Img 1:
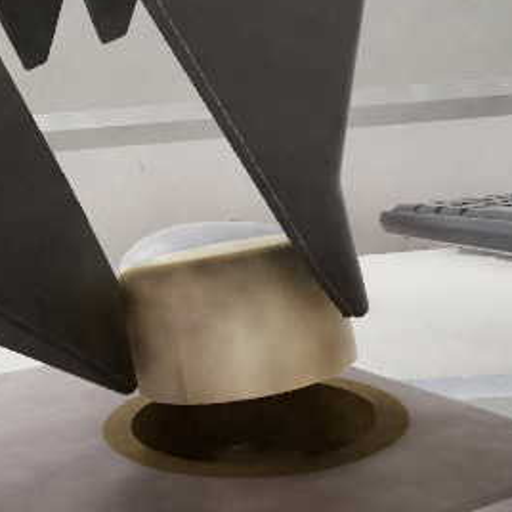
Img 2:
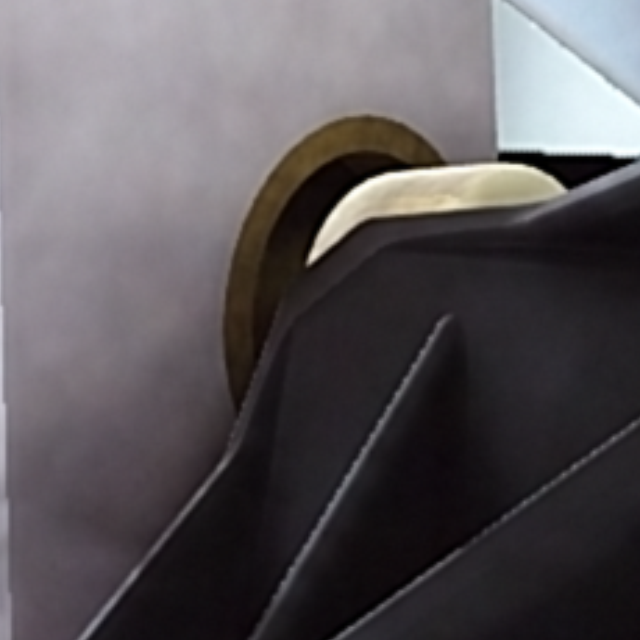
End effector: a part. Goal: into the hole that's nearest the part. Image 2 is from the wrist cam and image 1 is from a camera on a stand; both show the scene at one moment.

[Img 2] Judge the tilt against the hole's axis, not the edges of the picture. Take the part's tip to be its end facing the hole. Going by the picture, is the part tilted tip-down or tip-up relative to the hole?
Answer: tip-down
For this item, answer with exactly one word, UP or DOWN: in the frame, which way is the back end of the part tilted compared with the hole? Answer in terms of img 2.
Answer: UP
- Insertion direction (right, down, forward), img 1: [0.09, 1.00, 0.01]
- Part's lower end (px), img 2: (405, 317)
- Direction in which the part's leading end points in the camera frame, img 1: [0.18, 0.98, -0.06]
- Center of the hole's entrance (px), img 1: (251, 415)
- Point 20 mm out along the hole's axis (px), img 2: (515, 326)
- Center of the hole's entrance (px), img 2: (363, 306)
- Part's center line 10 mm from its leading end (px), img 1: (232, 298)
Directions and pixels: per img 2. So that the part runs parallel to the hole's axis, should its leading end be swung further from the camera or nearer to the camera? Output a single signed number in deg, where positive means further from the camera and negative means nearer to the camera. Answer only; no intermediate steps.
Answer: -4.9
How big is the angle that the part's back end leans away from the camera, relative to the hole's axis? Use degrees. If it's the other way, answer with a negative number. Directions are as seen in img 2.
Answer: -4.9
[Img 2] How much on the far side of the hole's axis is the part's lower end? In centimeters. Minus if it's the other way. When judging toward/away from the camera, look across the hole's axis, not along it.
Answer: -0.03
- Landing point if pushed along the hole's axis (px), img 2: (361, 311)
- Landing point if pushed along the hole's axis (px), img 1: (250, 416)
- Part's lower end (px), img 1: (246, 371)
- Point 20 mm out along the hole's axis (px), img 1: (239, 269)
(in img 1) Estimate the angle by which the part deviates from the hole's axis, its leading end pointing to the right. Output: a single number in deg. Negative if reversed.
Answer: 6.0
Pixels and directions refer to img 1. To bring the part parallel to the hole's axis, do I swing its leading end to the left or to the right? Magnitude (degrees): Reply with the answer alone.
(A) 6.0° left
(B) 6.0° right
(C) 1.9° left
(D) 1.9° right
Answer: A
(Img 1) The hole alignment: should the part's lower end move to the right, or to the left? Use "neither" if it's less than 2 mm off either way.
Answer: neither
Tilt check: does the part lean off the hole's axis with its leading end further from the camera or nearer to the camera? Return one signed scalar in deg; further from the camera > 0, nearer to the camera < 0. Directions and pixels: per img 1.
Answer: -3.5
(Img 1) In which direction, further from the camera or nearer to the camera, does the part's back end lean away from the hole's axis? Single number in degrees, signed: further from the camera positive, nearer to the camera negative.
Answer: 3.5
